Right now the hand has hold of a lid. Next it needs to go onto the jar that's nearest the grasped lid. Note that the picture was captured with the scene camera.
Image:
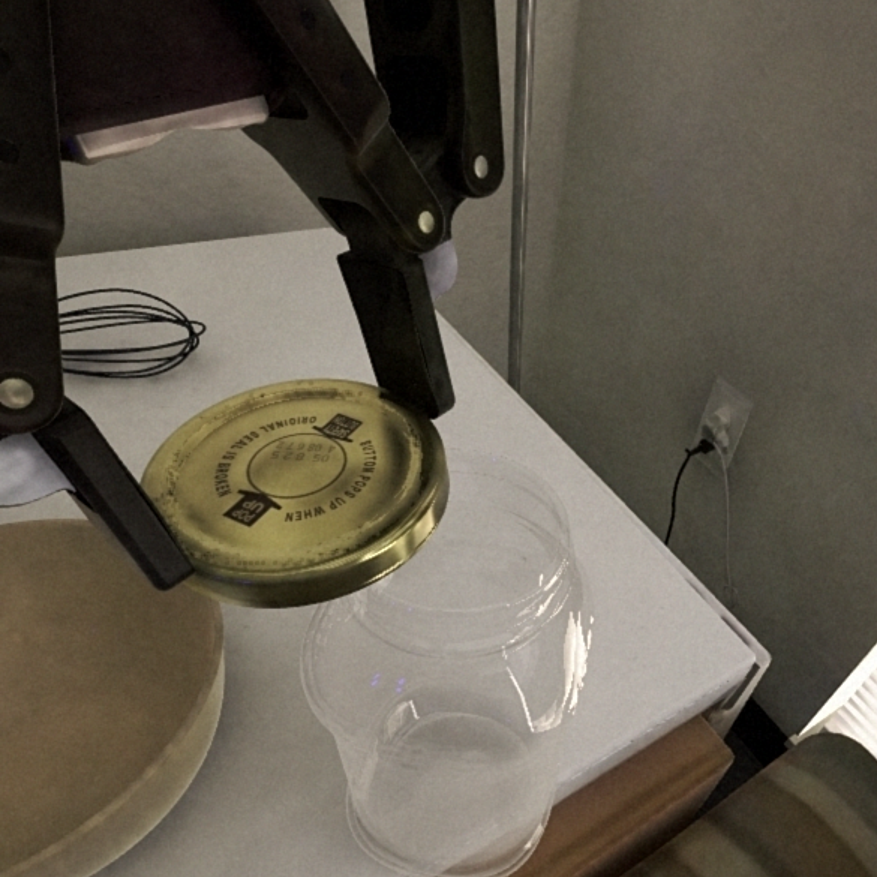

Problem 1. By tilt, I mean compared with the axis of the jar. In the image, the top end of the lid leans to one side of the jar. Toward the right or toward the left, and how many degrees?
Toward the left, 5°
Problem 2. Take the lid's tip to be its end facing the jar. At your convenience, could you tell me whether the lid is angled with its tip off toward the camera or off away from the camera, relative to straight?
Away
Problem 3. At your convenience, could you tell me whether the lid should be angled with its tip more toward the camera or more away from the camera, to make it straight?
Toward
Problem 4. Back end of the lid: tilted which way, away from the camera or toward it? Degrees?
Toward the camera, 2°
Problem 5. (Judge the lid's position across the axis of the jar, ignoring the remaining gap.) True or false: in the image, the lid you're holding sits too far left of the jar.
True
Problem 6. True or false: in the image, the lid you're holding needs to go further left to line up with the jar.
False
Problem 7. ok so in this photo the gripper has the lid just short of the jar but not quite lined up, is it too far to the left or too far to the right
too far to the left
